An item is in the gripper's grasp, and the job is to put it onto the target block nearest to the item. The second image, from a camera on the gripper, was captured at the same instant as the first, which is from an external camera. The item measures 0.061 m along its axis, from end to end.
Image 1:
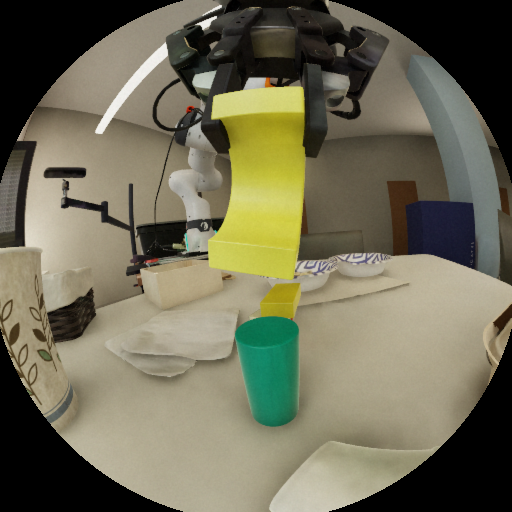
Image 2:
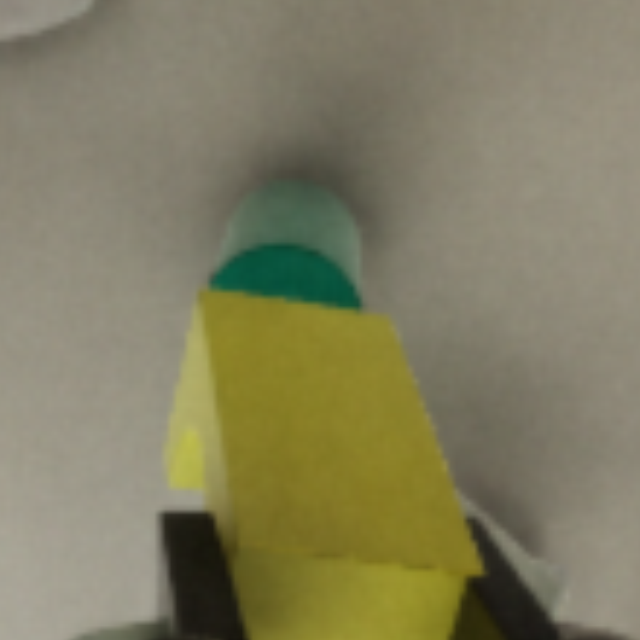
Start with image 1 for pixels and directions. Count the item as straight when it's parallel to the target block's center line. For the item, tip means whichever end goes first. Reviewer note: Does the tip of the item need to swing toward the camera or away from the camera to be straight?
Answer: The tip needs to swing 13° toward the camera.
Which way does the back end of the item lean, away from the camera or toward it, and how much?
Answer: Toward the camera, 13 degrees.
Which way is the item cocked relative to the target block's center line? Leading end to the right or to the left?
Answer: left
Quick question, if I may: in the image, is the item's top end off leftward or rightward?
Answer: It is off 8° rightward.
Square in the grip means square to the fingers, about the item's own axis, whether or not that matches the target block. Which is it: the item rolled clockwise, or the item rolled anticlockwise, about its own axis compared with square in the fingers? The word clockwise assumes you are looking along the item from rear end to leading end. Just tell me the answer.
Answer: clockwise
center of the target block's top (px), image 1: (266, 329)
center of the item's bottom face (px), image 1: (259, 260)
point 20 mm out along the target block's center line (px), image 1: (262, 285)
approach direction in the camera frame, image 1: [0.11, 0.99, 0.10]
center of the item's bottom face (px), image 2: (274, 383)
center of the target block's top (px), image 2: (281, 323)
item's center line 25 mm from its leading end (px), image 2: (295, 478)
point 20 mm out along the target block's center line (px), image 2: (277, 359)
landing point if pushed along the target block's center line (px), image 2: (281, 325)
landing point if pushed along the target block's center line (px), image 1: (266, 329)
